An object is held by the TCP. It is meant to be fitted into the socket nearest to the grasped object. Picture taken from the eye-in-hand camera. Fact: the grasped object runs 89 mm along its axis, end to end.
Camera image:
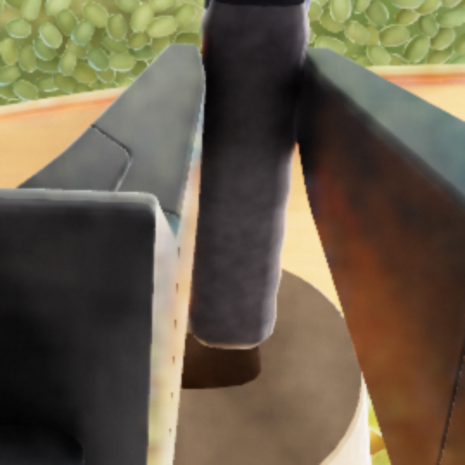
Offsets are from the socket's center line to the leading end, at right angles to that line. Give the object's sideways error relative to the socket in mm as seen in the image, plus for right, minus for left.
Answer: +3.1 mm

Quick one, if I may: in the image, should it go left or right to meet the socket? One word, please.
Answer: left

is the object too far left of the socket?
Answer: no

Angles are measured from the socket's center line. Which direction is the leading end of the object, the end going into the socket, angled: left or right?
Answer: left

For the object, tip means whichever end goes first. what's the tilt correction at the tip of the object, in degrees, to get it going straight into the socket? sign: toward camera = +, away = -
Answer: +2°

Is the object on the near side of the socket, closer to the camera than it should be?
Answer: Yes

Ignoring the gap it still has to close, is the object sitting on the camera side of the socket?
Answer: Yes

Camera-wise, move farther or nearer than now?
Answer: Farther
